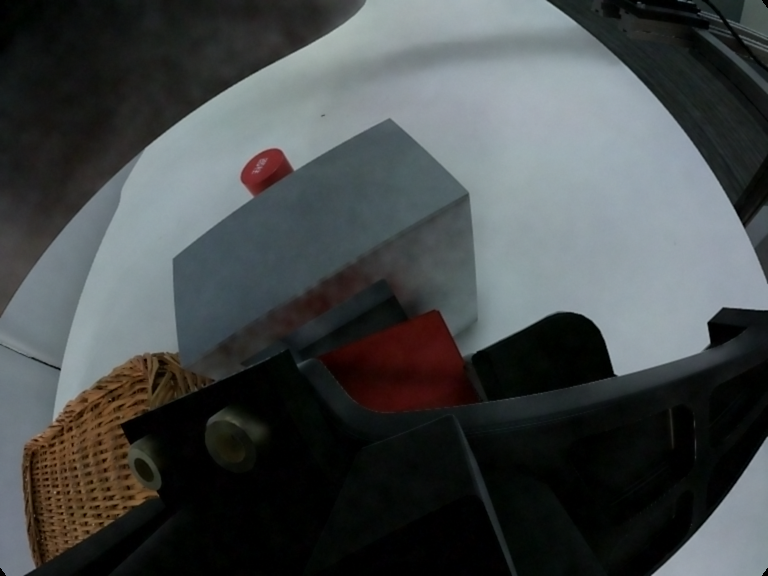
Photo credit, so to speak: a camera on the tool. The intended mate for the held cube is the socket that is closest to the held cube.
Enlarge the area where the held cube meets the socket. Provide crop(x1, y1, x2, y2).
crop(190, 170, 520, 500)
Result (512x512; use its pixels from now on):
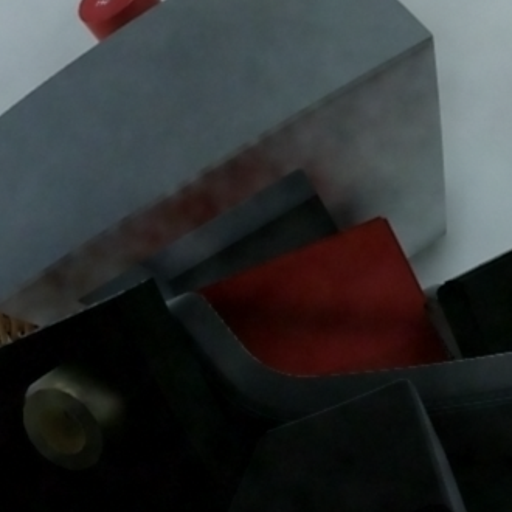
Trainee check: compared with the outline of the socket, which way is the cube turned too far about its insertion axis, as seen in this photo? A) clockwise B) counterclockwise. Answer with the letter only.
A
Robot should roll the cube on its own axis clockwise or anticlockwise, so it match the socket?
anticlockwise
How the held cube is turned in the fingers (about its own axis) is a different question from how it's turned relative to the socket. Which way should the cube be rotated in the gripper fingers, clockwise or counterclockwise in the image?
Counterclockwise
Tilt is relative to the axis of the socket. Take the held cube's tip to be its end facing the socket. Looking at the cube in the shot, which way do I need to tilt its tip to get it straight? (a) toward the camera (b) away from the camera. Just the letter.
b
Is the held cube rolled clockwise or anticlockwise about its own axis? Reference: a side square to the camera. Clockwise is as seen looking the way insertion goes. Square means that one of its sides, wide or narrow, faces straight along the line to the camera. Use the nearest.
Anticlockwise
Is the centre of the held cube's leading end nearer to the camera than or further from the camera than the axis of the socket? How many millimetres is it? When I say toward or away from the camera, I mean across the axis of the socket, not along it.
13.9 mm further
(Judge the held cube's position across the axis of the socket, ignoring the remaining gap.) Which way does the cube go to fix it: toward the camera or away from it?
Toward the camera, 13.9 mm.
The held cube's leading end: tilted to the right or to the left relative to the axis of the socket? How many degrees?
5.3° right
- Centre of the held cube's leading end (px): (291, 292)
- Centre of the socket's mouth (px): (233, 276)
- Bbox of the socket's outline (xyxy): [75, 166, 353, 344]
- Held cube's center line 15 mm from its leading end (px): (313, 348)
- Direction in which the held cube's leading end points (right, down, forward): [-0.35, -0.80, 0.49]
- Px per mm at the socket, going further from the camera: 1.9
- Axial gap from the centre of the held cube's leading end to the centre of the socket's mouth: 4.0 mm
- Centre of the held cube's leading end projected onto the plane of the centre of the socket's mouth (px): (284, 278)
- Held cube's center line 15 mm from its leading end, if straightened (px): (318, 345)
